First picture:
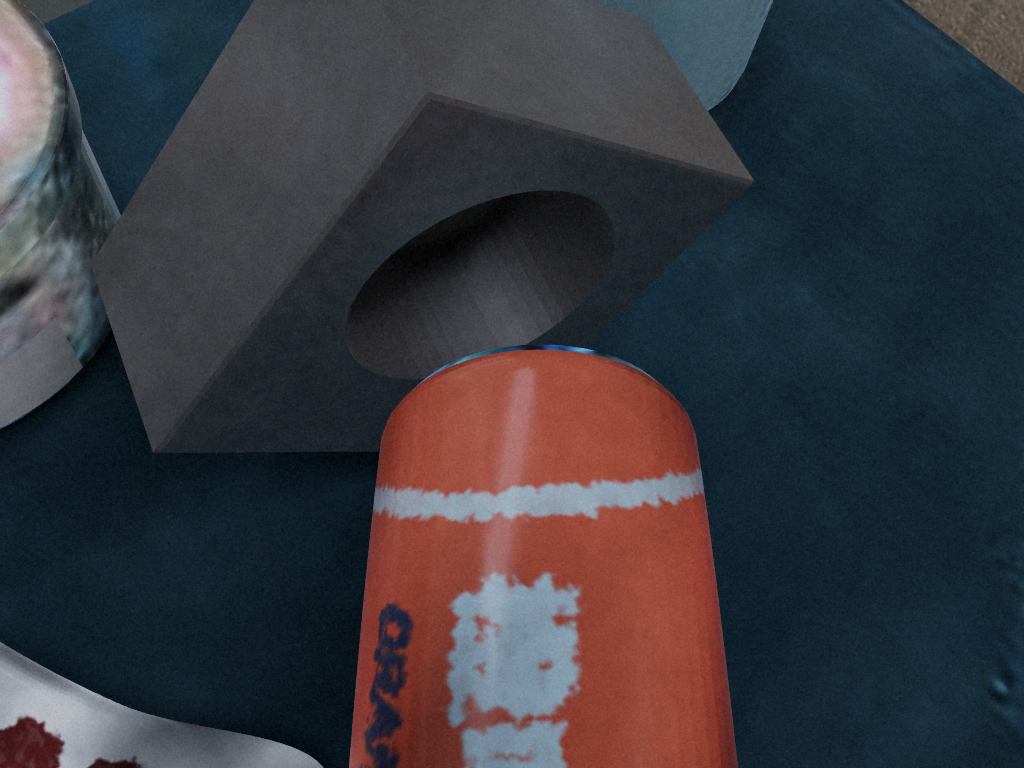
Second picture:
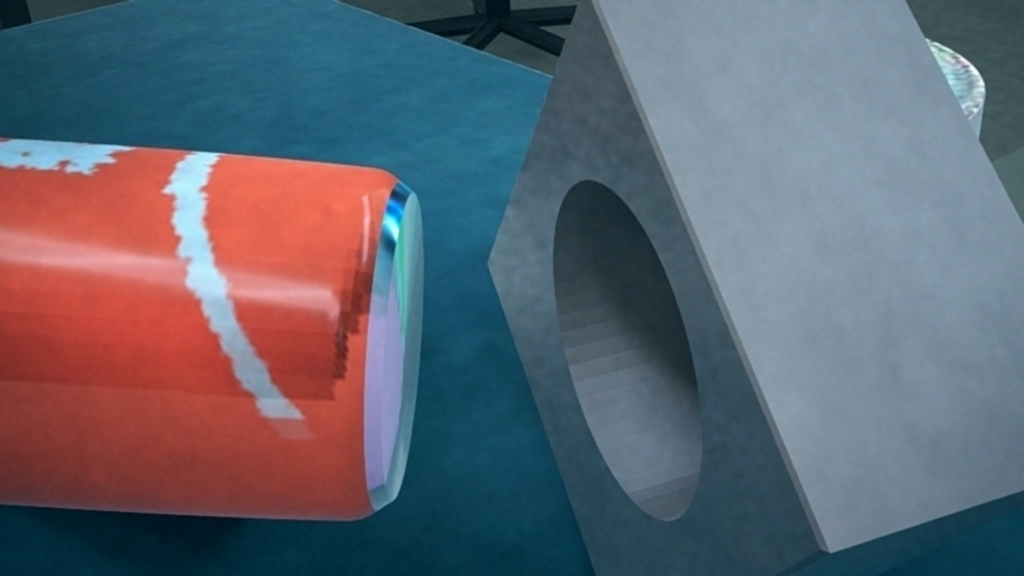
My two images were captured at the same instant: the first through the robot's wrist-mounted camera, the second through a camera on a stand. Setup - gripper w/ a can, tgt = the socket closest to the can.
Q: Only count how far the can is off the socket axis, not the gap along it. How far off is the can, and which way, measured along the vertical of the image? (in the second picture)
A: 9.1 mm toward the top
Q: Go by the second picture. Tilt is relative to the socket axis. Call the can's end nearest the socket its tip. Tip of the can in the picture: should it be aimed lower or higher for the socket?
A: higher
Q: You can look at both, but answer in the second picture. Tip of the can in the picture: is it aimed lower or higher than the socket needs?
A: lower
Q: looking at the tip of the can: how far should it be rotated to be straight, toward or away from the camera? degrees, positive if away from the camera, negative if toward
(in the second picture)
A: +17°
